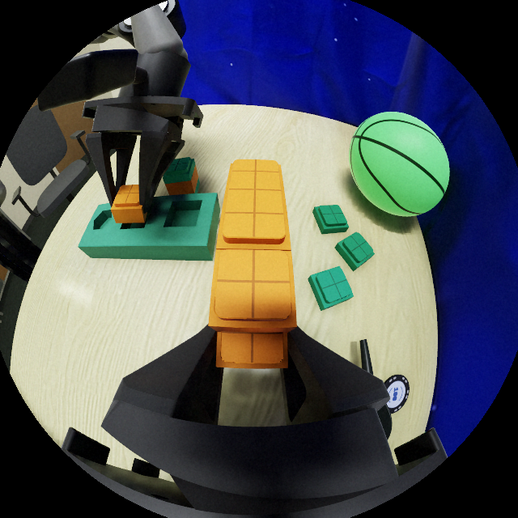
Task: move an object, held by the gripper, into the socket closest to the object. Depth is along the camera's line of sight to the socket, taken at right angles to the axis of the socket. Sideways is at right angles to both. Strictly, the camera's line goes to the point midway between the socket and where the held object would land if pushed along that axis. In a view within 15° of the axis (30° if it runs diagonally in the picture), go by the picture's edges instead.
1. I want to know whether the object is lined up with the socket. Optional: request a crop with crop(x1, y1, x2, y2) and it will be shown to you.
crop(90, 170, 190, 270)
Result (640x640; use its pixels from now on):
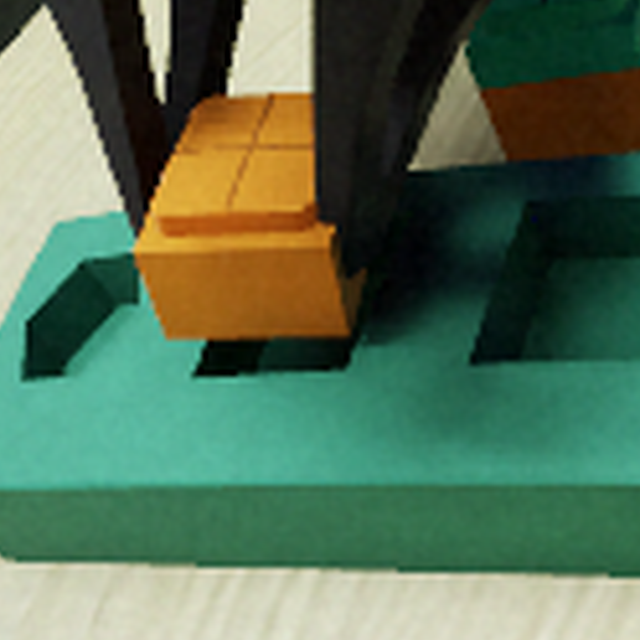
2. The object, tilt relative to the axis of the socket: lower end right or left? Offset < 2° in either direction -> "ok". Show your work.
Lower end at (278, 261)
20 mm back along its center line: (255, 167)
If it were straight, that would be at (223, 174)
The difference has a component of 30.6 px right
At about 6.69 px/mm, that's 30.6 / 6.69 = 4.6 mm
Its tail end leans asin(4.6 / 20) = 13° that way, so its lower end points left
Final answer: left
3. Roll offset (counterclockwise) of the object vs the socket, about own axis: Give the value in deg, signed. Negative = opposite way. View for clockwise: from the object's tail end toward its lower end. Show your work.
Across its lower end, its midline runs from (192, 264) to (369, 260)
Matched to the socket, that would run from (197, 252) to (364, 272)
So it's rolled about 10° counterclockwise
Final answer: 10
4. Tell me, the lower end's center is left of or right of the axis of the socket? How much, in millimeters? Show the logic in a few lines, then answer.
Lower end at (278, 261), socket at (299, 292)
Gap along the axis ≈ 7.5 mm
Pushed straight in, it lands at (298, 291)
Its miss has a component of 0.7 px left
Scale that way ≈ 6.04 px/mm
Offset = 0.7 / 6.04 = 0.1 mm
Final answer: 0.1 mm left
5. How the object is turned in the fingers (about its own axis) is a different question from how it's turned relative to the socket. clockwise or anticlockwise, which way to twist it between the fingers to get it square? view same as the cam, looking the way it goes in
clockwise
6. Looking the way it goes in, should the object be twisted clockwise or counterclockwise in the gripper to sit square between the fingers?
It should be twisted clockwise in the gripper.
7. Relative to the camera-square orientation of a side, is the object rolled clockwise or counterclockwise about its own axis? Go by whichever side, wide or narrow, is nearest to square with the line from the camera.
clockwise
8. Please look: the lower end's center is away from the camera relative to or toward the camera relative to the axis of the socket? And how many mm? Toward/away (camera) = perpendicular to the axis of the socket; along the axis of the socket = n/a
0.4 mm away
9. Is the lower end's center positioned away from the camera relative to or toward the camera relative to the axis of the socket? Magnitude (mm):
0.4 mm away
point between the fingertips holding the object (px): (257, 261)
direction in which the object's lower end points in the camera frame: [-0.30, 0.50, 0.81]
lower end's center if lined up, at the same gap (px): (280, 262)
